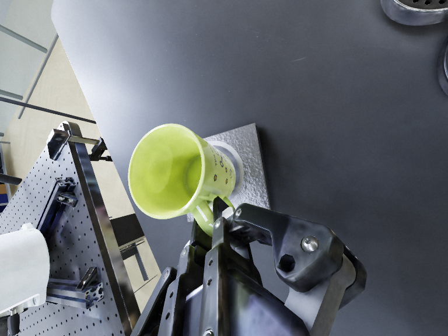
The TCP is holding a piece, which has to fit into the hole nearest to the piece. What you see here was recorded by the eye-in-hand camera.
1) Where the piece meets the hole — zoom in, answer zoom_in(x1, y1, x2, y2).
zoom_in(120, 80, 270, 230)
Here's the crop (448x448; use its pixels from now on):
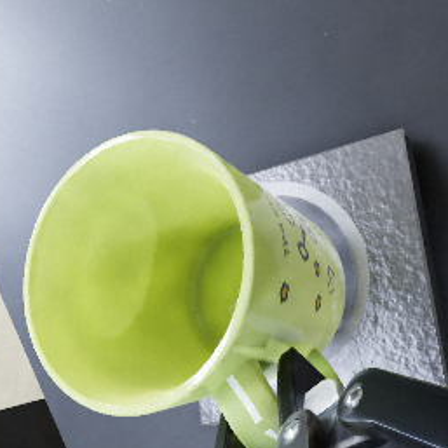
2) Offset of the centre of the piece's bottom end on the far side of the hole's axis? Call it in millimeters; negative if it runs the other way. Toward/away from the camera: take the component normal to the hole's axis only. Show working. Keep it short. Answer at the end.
Leading end at [265, 292], hole at [276, 277]
Gap along the axis ≈ 7.6 mm
Pushed straight in, it lands at [272, 291]
Its miss has a component of 3.7 px to the far side
Scale that way ≈ 1.74 px/mm
Offset = 3.7 / 1.74 = 2.1 mm
Answer: 2.1
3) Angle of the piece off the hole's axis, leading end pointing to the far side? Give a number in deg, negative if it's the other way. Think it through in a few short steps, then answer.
Leading end at [265, 292]
50 mm back along its center line: [209, 281]
If it were straight, that would be at [204, 295]
The difference has a component of 4.7 px to the near side
At about 2.11 px/mm, that's 4.7 / 2.11 = 2.2 mm
Its rear end leans asin(2.2 / 50) = 3° that way, so its leading end points to the far side
Answer: 3
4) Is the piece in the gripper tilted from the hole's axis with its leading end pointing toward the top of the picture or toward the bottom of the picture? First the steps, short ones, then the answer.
Leading end at [265, 292]
50 mm back along its center line: [209, 281]
If it were straight, that would be at [204, 295]
The difference has a component of 13.9 px toward the top of the picture
At about 2.54 px/mm, that's 13.9 / 2.54 = 5.5 mm
Its rear end leans asin(5.5 / 50) = 6° that way, so its leading end points toward the bottom of the picture
Answer: Down
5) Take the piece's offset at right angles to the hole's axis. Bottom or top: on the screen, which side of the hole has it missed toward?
bottom
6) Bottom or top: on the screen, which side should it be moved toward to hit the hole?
top
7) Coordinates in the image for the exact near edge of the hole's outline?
[355, 274]
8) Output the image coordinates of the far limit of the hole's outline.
[207, 280]
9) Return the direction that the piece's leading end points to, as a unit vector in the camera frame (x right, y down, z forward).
[0.35, 0.14, 0.93]
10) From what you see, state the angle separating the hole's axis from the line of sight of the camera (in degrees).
27°
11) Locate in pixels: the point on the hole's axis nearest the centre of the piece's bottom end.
[269, 277]
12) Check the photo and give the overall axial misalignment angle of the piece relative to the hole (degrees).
7°
